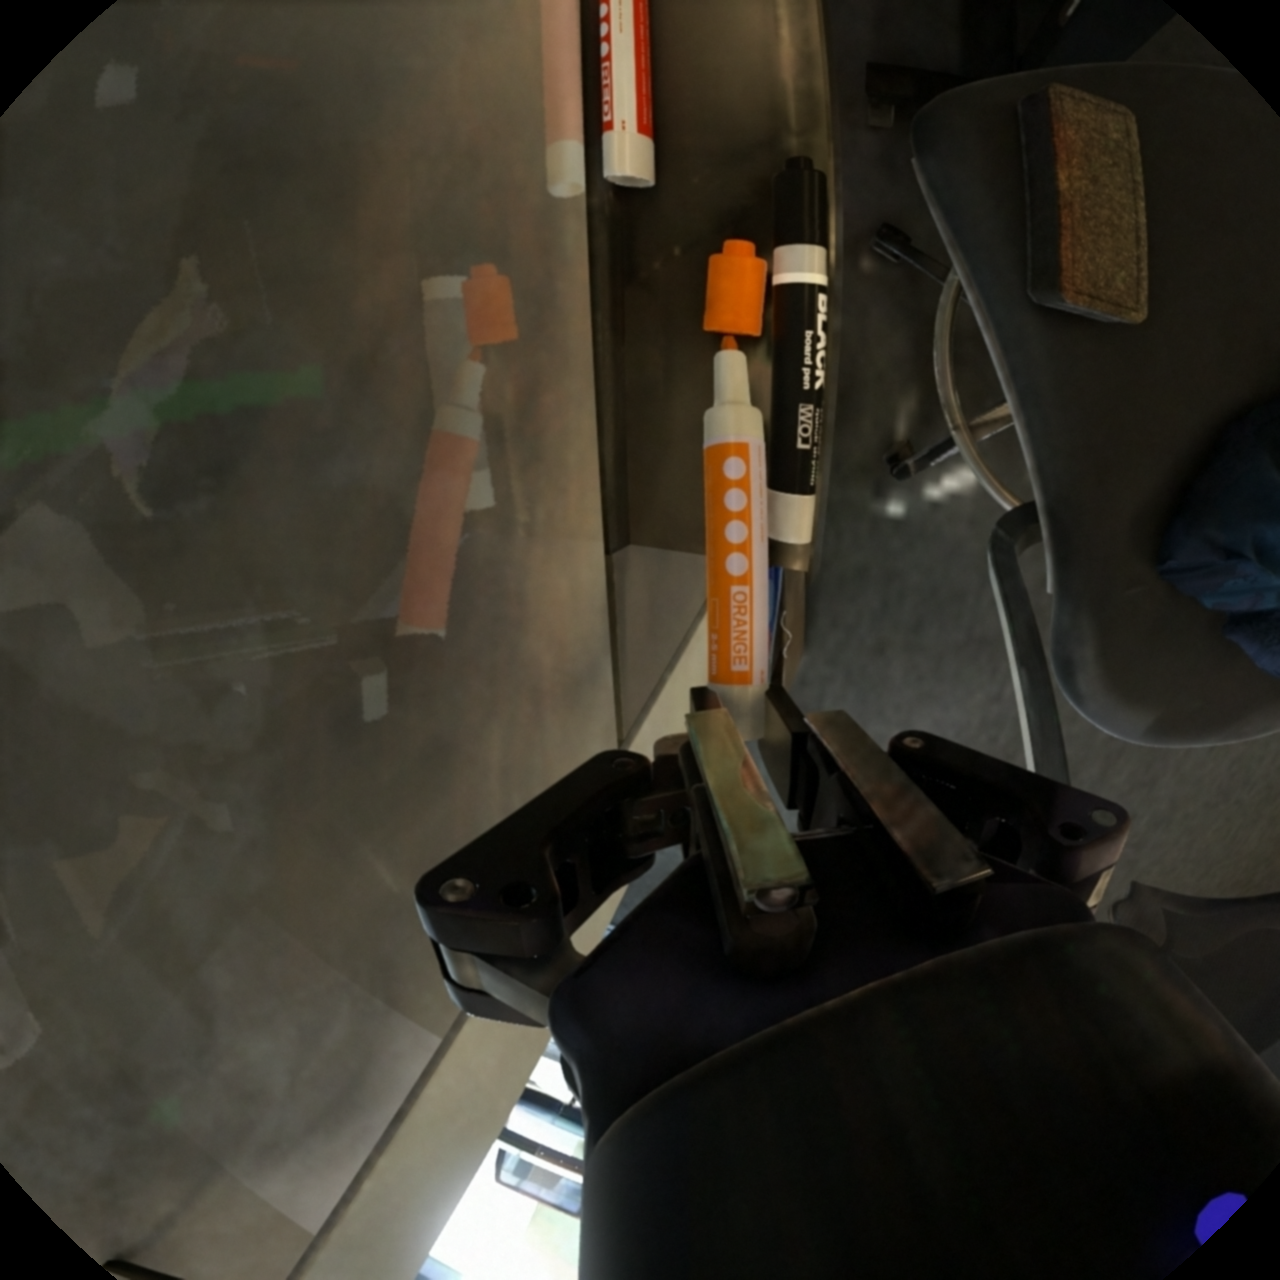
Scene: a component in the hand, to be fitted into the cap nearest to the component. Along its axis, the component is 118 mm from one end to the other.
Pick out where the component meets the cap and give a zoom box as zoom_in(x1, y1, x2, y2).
zoom_in(670, 300, 800, 430)
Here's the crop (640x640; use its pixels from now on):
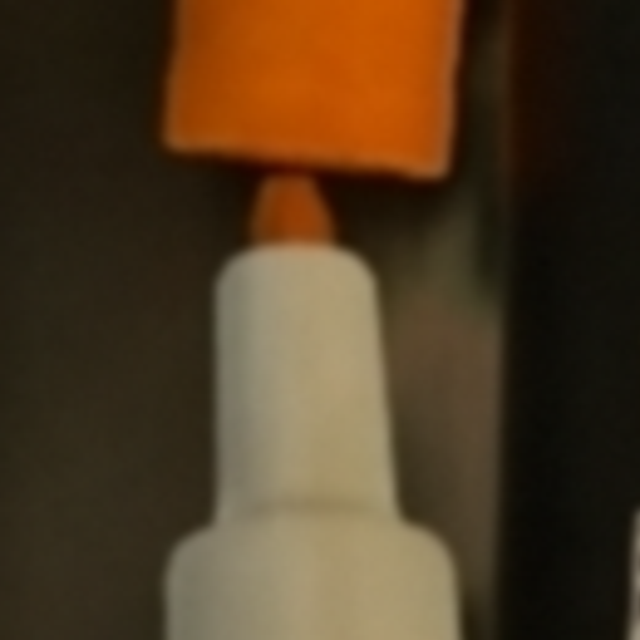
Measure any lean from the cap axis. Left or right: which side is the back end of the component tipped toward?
Right
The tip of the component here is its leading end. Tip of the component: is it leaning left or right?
Left.
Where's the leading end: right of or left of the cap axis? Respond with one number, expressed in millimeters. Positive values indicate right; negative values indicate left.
-0.9
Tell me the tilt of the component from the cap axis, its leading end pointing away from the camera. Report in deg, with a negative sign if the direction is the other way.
25.0
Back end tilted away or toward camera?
toward
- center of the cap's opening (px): x=304, y=159
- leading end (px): x=288, y=180
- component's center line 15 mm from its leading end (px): x=301, y=401
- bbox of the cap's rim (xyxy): [196, 147, 413, 173]
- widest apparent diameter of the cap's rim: 219 px
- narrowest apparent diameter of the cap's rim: 9 px
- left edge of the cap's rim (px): x=193, y=148
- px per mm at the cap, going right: 15.8
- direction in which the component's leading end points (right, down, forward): [-0.01, -1.00, -0.06]
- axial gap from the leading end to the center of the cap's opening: 1.8 mm
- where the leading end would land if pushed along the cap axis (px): x=291, y=152
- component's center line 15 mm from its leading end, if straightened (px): x=266, y=417
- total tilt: 26.0 deg
